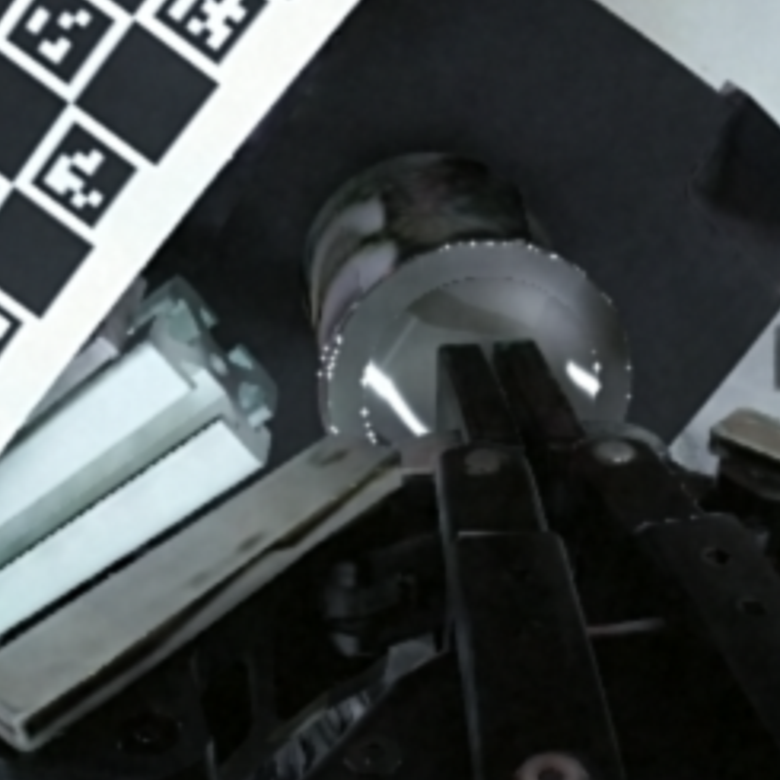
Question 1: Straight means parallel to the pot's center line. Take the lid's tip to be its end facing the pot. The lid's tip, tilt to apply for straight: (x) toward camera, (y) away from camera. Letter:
x
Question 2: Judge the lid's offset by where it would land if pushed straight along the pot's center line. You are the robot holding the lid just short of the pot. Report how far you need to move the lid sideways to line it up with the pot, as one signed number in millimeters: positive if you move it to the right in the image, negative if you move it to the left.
-4.0 mm
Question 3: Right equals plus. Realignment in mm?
-4.0 mm
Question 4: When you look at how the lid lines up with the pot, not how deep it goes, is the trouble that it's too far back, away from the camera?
No
